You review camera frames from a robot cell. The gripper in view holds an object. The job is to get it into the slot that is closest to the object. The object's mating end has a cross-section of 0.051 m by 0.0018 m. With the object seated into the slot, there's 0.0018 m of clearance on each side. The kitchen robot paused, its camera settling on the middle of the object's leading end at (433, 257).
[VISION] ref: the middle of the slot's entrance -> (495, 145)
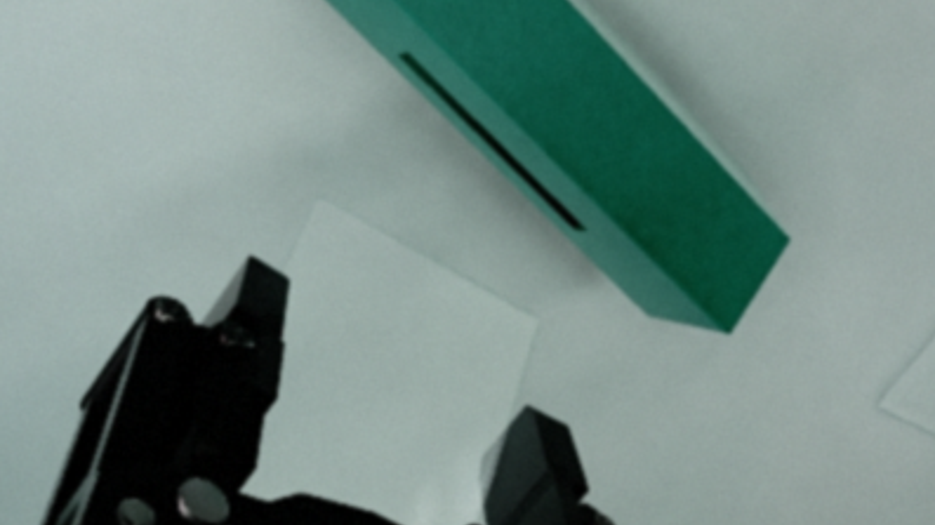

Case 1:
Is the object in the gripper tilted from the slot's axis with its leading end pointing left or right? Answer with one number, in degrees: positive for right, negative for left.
-15

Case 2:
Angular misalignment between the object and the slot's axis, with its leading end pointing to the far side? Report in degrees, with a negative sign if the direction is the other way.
+13

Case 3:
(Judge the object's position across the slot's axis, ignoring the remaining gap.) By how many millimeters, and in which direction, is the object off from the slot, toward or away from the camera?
7.9 mm toward the camera

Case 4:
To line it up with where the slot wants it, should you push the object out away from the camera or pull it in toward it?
Push out

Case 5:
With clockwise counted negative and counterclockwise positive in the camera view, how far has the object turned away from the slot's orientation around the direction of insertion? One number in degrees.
+7°

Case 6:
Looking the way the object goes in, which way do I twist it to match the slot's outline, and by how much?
Clockwise, 7°
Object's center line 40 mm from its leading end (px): (355, 462)
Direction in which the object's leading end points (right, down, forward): [0.33, -0.79, 0.51]
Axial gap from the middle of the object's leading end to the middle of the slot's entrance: 0.0280 m
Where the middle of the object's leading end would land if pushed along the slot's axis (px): (518, 147)
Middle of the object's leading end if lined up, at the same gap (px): (412, 251)
